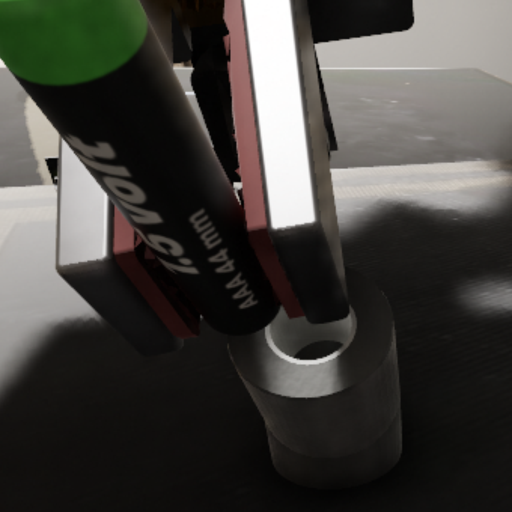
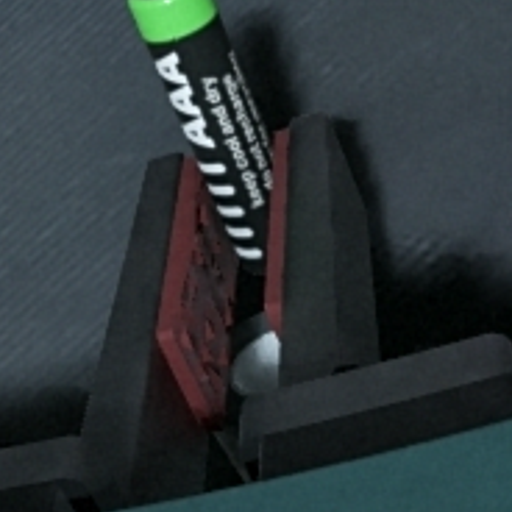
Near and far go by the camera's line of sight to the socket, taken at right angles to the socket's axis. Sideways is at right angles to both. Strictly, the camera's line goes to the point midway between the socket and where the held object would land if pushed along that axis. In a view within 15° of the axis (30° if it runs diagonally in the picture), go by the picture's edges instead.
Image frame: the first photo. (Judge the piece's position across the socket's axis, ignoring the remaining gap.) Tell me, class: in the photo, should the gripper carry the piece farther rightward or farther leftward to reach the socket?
It should carry it farther rightward.
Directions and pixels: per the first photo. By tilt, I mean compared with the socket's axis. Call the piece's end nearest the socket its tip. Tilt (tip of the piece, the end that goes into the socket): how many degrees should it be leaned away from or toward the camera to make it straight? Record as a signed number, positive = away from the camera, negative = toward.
-4°
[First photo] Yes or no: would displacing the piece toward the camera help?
No
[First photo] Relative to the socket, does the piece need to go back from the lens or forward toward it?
Back from the lens, 3.5 mm.
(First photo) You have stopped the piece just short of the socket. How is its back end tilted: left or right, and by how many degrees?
Left, 4°
